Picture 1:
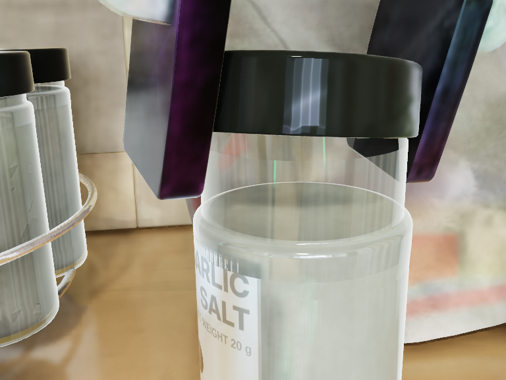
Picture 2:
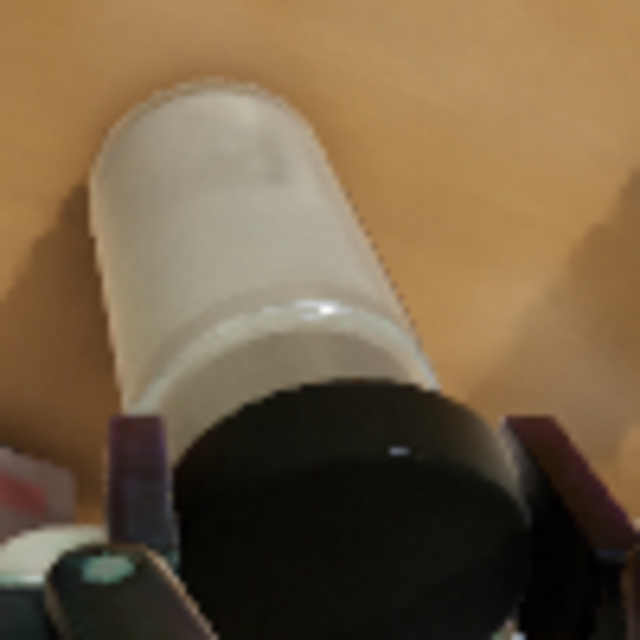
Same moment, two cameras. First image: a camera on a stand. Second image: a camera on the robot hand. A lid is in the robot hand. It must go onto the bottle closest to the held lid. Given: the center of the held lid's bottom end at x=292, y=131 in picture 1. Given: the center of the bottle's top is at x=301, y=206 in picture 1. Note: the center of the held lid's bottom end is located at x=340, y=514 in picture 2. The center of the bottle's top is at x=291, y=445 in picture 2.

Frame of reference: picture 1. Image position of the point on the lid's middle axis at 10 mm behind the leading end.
x=294, y=76

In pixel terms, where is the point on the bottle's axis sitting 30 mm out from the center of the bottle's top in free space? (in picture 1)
x=302, y=51

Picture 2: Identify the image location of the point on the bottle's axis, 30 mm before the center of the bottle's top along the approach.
x=341, y=603

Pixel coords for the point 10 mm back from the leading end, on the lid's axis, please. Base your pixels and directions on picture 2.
x=348, y=575

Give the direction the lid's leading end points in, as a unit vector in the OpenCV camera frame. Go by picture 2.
[0.03, -0.67, 0.75]

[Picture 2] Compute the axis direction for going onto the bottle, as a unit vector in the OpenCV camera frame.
[-0.09, -0.59, 0.80]

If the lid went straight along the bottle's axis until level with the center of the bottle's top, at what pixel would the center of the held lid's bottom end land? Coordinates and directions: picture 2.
x=313, y=437

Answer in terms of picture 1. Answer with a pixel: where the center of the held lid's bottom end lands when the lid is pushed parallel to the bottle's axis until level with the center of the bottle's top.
x=291, y=210

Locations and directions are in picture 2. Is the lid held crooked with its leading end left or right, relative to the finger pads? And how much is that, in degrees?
Right, 1 degree

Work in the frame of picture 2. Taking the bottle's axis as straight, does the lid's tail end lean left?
Yes

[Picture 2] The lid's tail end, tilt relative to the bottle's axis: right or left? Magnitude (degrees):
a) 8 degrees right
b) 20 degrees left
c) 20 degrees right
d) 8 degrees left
d

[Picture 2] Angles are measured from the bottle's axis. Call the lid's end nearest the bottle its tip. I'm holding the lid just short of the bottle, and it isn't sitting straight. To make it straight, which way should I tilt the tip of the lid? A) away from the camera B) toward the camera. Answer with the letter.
A

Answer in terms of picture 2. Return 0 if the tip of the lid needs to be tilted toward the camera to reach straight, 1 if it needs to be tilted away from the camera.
1

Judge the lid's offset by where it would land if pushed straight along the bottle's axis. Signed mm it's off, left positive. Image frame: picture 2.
-3.2 mm

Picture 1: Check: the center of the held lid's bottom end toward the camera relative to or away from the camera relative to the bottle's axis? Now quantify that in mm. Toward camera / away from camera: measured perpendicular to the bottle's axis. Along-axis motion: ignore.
Toward, 2.6 mm

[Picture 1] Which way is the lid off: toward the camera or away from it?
Toward the camera, 2.6 mm.
